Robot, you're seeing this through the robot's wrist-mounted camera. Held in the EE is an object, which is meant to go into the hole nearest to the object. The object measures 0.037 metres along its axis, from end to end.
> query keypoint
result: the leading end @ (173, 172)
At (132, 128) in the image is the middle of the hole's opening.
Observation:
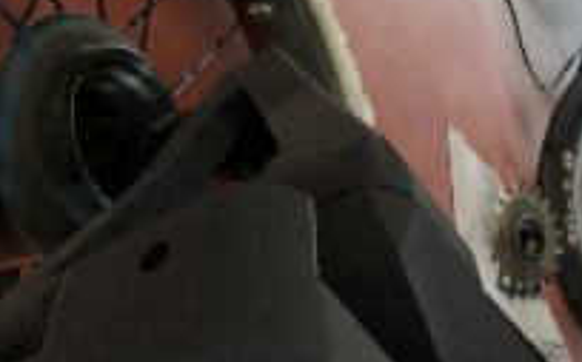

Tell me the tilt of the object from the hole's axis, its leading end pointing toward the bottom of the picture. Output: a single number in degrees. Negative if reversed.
-3
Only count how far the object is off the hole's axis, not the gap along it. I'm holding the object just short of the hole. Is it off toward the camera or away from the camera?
It's off away from the camera.
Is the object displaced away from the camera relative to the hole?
Yes
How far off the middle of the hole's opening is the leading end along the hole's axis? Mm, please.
3.8 mm
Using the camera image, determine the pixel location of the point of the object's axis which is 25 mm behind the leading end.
(262, 150)
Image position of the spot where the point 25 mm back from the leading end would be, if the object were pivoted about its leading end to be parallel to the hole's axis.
(271, 140)
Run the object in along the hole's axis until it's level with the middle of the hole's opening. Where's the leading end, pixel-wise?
(159, 176)
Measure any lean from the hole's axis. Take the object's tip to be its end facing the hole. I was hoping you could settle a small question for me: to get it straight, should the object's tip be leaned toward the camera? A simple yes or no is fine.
Yes
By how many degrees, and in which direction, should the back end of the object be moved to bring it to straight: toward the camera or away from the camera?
9°, away from the camera
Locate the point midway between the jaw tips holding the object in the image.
(284, 105)
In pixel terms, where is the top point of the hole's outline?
(111, 51)
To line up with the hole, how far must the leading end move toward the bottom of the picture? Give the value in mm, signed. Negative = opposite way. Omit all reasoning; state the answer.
-11.4
